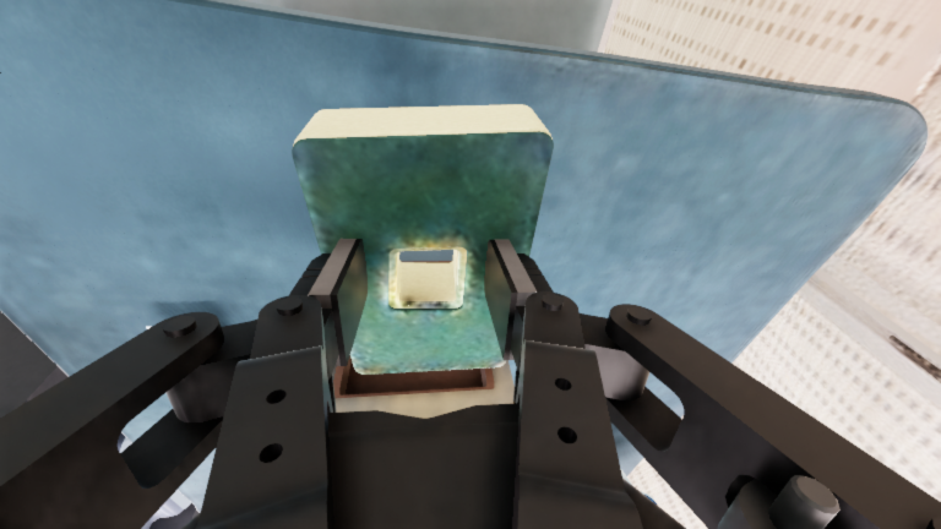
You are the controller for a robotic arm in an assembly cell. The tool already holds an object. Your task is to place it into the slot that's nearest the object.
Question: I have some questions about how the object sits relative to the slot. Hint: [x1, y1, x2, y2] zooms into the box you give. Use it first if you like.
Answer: [230, 90, 650, 510]
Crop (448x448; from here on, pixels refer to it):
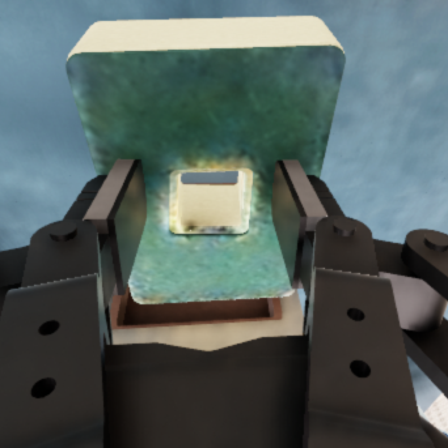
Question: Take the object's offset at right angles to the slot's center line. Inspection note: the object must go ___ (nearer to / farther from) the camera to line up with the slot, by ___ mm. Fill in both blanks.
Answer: Farther from, 3 mm
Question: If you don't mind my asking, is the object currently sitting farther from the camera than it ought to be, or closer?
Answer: closer
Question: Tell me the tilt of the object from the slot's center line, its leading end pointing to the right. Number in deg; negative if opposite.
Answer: 1
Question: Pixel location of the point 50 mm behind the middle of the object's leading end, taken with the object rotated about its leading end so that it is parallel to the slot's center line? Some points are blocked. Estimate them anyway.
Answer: [215, 193]
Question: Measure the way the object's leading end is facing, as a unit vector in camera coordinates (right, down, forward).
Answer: [-0.05, 0.78, 0.63]
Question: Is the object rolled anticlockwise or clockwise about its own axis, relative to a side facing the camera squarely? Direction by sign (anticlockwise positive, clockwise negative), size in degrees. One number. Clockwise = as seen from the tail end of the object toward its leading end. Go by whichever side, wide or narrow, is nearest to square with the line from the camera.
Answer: -1
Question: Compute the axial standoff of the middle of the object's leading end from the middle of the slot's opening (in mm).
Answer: 17 mm
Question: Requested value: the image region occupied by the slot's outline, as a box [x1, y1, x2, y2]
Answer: [115, 266, 275, 326]
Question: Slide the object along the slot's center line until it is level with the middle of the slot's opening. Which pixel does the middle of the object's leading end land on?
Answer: [214, 298]
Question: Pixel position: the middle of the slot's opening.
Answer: [197, 294]
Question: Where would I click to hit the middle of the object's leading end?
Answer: [214, 276]
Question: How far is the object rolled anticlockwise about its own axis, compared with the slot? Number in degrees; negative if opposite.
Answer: -1
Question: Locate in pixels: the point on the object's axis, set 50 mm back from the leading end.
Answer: [212, 193]
